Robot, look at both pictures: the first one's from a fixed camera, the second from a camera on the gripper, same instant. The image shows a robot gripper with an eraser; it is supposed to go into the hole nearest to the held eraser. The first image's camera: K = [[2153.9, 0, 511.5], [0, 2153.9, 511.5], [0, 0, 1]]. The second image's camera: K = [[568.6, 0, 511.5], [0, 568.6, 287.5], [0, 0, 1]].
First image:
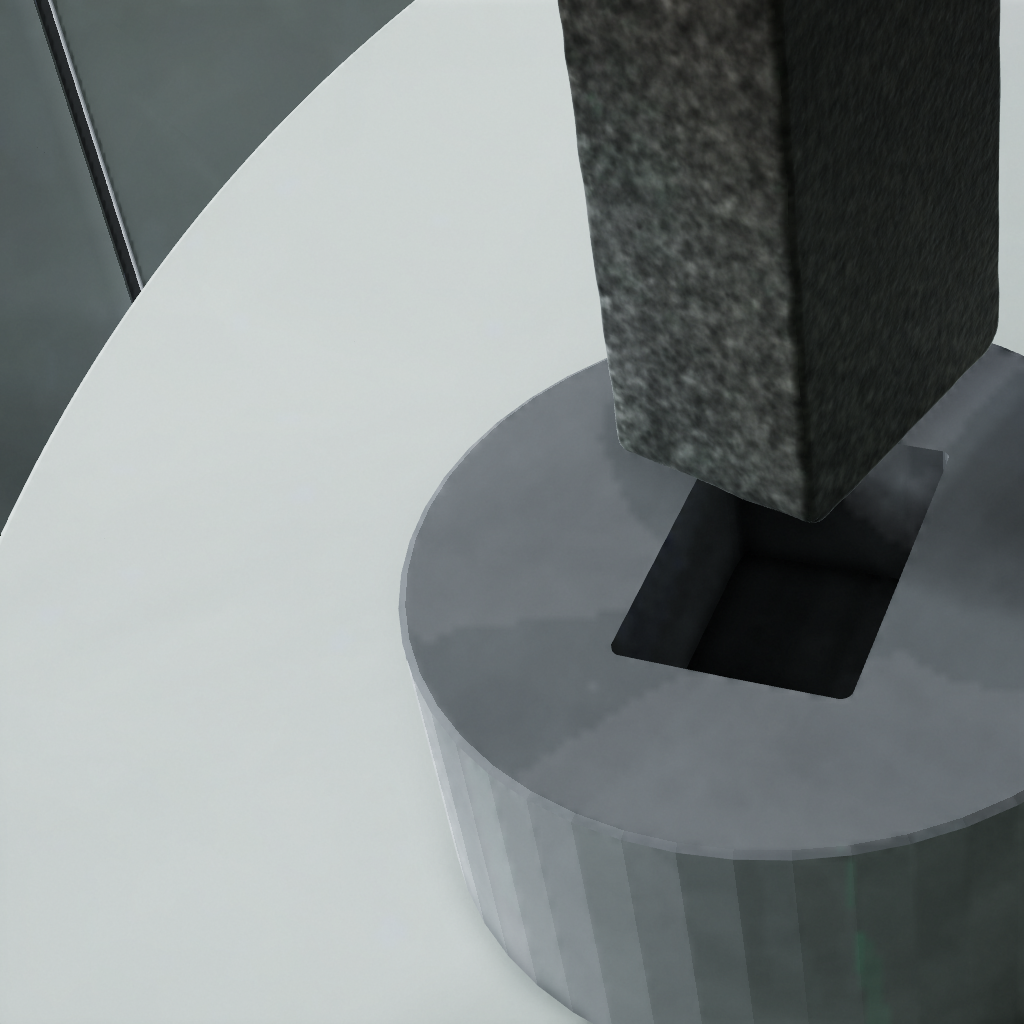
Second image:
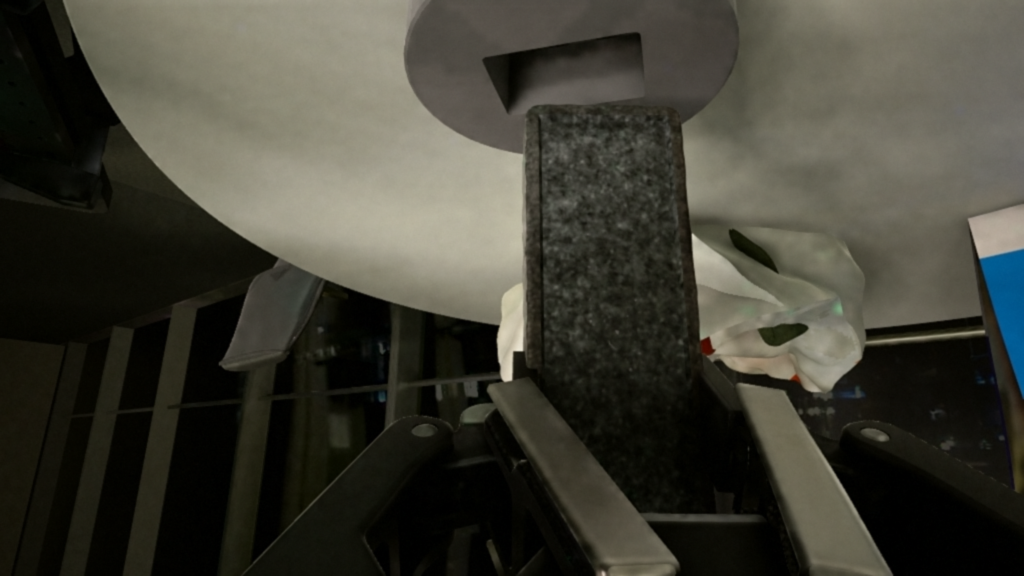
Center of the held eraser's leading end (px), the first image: (812,402)
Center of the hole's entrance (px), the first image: (784,549)
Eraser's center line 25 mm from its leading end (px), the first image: (802,252)
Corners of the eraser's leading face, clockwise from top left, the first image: (623,457), (807,287), (996,348), (817,534)
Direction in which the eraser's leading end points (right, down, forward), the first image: [0.14, 0.75, 0.64]
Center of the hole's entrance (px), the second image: (566,78)
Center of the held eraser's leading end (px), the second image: (595,130)
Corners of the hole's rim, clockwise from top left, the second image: (480,57), (640,30), (645,96), (508,115)
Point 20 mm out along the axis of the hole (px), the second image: (567,128)
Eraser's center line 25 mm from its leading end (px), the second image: (598,197)
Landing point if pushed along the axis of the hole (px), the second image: (593,78)
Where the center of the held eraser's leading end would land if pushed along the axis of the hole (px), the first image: (820,511)
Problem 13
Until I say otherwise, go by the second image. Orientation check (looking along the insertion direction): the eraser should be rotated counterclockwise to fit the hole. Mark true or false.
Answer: True
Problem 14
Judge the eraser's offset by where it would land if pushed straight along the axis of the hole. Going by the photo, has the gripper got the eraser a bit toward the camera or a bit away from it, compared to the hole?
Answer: A bit away from the camera, 1 mm.
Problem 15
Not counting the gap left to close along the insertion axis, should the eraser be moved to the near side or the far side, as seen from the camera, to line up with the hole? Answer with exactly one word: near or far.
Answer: near
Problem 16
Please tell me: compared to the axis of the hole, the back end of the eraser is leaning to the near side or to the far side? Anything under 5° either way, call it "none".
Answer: none
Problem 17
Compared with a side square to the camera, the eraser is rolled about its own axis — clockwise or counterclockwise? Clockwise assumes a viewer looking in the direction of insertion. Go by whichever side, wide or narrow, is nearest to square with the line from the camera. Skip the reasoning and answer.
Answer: Clockwise
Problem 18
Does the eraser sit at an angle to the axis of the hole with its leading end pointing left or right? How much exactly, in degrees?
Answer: 1° left
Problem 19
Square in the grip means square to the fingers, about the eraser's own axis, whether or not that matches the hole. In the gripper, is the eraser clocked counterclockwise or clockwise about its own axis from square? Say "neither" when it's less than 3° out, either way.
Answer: neither
